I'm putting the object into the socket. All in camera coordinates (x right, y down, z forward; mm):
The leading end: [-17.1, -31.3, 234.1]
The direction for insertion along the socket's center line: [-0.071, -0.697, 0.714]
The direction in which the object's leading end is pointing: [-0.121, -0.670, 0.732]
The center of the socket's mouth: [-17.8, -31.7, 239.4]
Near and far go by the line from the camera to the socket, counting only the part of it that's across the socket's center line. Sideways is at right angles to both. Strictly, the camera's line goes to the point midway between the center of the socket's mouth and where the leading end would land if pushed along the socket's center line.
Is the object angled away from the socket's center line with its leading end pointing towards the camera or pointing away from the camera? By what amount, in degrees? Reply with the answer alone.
1.9 degrees away
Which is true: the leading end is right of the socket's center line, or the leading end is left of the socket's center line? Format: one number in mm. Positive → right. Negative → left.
0.3
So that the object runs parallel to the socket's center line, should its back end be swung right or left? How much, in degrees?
2.8 degrees left
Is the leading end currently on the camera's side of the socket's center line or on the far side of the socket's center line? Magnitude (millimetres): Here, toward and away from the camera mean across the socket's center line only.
3.5 mm to the camera's side
